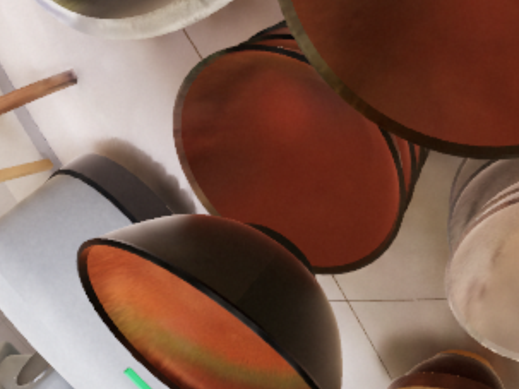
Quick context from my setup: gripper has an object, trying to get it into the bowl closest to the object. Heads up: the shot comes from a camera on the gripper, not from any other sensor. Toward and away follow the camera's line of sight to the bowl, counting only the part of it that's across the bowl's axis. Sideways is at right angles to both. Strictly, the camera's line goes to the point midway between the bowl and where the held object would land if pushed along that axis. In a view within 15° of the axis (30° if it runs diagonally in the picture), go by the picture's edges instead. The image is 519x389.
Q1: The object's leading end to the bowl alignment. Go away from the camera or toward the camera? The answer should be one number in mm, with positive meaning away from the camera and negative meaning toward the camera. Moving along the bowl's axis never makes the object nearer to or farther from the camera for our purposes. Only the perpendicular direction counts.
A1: -23.5
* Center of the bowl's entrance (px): [273, 176]
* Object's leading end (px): [268, 265]
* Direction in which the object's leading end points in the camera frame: [0.52, -0.57, 0.64]
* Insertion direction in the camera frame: [0.53, -0.58, 0.62]
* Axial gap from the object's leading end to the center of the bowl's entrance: 22.8 mm
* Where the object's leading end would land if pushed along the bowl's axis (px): [292, 235]
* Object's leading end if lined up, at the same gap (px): [245, 205]
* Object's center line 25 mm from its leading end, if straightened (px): [239, 303]
